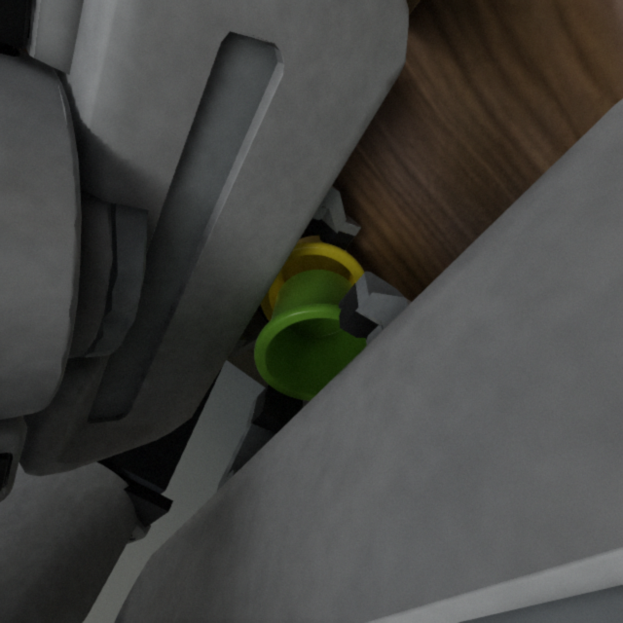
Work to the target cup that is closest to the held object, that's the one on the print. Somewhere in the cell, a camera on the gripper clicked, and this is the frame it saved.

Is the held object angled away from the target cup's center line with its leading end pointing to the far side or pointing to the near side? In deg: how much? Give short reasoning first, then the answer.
If it were straight, the held object would be seen about 28° from end-on
It's seen about 35° from end-on
Its rear end leans 35 - 28 = 7° to the far side, so its leading end points to the near side
Final answer: near side, 7 degrees
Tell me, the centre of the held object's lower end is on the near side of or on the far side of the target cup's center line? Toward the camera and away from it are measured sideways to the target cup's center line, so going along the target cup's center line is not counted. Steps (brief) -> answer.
Leading end at (317, 305), target cup at (313, 298)
Gap along the axis ≈ 5.1 mm
Pushed straight in, it lands at (317, 300)
Its miss has a component of 1.7 px to the far side
Scale that way ≈ 1.8 px/mm
Offset = 1.7 / 1.8 = 0.9 mm
Final answer: far side
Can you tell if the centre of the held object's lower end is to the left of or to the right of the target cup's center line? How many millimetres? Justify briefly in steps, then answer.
Leading end at (317, 305), target cup at (313, 298)
Gap along the axis ≈ 5.1 mm
Pushed straight in, it lands at (317, 300)
Its miss has a component of 4.0 px right
Scale that way ≈ 2.02 px/mm
Offset = 4.0 / 2.02 = 2.0 mm
Final answer: right, 2.0 mm
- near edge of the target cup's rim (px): (317, 254)
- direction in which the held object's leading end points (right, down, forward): [-0.01, -0.60, 0.80]
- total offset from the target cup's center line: 2.2 mm
